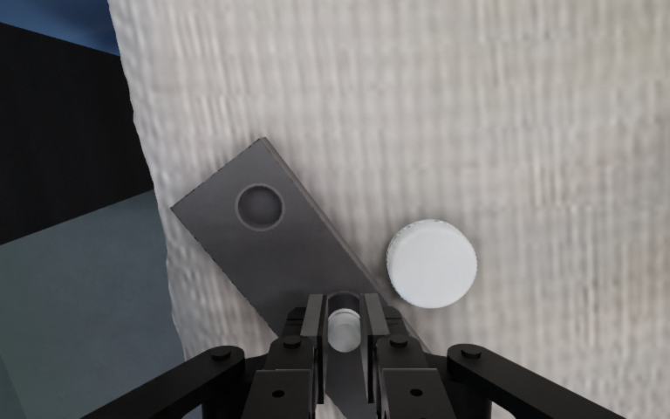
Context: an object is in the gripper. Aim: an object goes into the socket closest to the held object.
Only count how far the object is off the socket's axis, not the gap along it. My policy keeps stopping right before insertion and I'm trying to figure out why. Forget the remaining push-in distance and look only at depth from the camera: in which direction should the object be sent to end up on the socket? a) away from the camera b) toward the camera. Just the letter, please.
a
